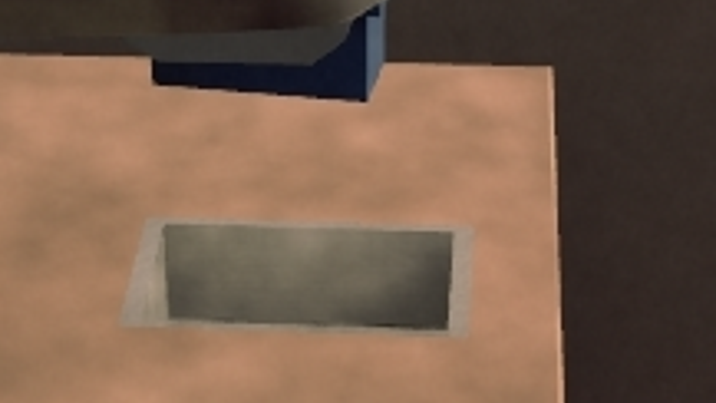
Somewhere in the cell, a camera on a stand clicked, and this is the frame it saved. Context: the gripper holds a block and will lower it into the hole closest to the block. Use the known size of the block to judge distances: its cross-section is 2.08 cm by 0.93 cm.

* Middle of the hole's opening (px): (300,274)
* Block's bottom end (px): (268,74)
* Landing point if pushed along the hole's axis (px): (270,286)

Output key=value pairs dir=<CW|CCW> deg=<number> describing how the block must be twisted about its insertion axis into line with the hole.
dir=CCW deg=9

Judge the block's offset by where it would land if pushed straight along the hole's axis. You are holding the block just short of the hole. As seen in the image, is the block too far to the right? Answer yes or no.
No

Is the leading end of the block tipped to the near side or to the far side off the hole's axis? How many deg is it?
0°

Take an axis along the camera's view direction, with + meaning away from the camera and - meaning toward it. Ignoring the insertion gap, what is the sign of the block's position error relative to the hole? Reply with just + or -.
-

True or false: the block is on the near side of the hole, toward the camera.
True

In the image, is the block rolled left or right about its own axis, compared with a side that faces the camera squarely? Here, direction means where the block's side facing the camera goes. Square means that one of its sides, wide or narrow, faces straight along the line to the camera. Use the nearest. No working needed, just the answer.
Left
